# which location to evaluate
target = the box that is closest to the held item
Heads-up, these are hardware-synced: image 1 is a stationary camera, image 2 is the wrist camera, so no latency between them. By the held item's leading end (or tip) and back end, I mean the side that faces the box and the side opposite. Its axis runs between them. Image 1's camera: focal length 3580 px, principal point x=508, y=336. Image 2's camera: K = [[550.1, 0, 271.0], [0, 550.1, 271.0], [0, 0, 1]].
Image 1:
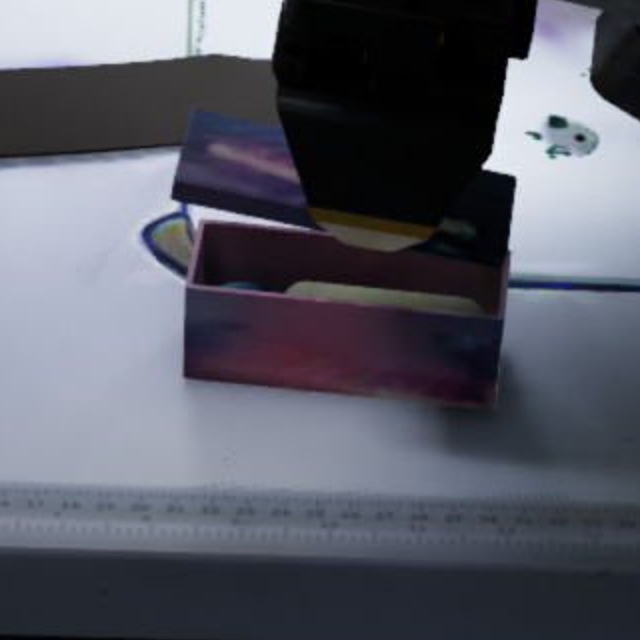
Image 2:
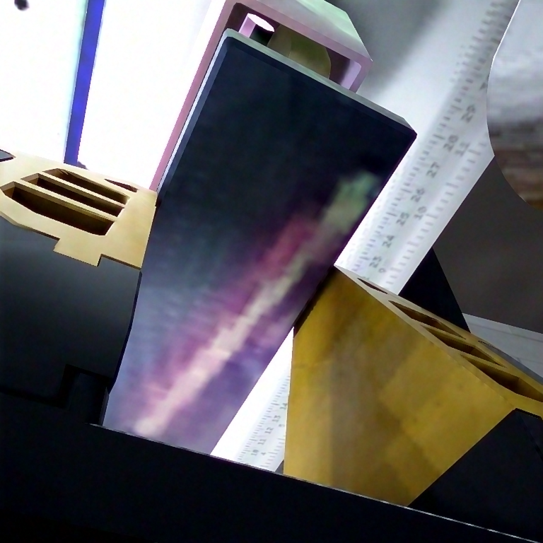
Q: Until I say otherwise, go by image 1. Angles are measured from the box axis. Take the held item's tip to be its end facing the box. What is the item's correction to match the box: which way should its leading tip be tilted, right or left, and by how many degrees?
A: Right, 7 degrees
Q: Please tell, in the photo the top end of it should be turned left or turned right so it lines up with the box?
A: left
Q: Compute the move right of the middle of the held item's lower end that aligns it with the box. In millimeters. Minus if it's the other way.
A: 2.8
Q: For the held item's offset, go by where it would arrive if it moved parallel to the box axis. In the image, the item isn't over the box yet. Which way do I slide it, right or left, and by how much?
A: Right, 2.8 mm
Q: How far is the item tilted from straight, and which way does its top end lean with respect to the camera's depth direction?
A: 2 degrees, top end away from the camera
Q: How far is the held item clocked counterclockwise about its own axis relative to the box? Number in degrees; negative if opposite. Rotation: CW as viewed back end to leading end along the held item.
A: -1
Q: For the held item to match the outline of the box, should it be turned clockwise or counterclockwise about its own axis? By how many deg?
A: Counterclockwise, 1°
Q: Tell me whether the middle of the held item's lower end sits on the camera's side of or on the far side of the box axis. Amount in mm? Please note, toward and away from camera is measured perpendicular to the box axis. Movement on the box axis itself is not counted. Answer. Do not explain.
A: Camera's side, 0.5 mm
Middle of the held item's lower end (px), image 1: x=344, y=197
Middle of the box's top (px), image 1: x=349, y=269
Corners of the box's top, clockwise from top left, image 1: x=200, y=219, x=509, y=250, x=501, y=319, x=185, y=287
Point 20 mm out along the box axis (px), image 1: x=352, y=215
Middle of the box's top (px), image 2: x=216, y=205
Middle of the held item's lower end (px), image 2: x=211, y=286
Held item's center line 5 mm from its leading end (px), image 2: x=210, y=300
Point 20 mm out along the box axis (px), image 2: x=214, y=256
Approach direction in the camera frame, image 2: [-0.05, -0.65, 0.76]
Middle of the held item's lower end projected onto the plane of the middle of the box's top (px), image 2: x=214, y=215
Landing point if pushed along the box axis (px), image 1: x=339, y=269
